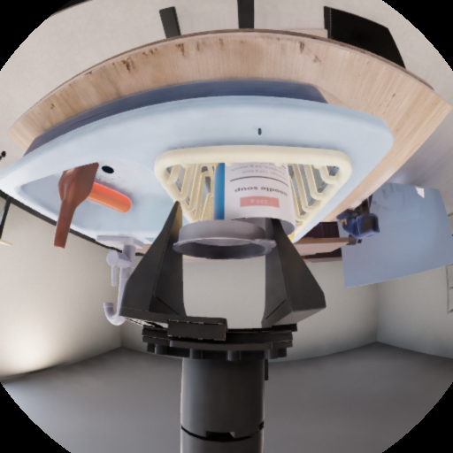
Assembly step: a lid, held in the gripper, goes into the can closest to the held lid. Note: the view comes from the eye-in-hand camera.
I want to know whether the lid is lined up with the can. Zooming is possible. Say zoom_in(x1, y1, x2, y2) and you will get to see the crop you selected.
zoom_in(130, 140, 360, 370)
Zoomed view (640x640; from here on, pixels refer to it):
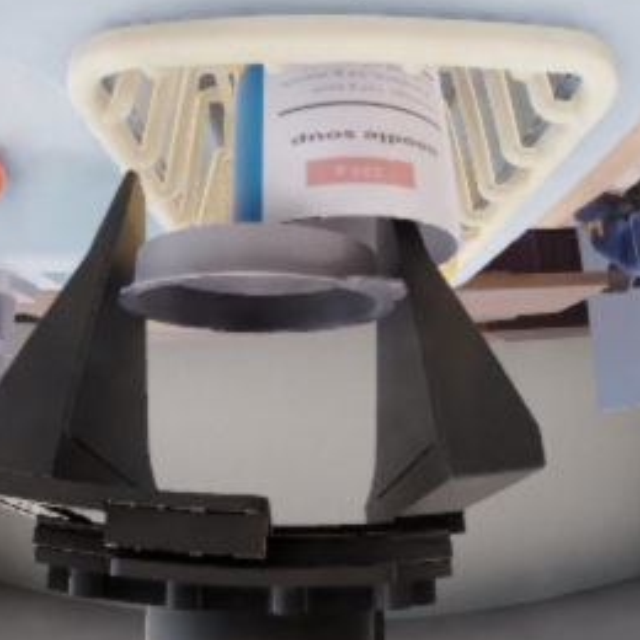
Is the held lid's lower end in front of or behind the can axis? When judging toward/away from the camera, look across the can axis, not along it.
In front
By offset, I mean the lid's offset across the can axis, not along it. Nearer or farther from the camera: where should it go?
farther
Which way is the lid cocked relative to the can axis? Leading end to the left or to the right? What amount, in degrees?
0°
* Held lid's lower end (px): [257, 265]
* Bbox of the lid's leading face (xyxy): [137, 222, 377, 292]
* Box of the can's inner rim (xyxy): [232, 214, 457, 284]
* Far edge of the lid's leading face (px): [265, 292]
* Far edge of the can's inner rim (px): [338, 284]
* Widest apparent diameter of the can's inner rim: 225 px
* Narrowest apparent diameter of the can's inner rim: 69 px
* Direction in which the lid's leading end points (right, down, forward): [0.01, -0.95, 0.32]
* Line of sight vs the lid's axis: 74°
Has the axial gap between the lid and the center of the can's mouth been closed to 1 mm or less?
No
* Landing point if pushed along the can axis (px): [257, 246]
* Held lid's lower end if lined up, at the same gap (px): [346, 273]
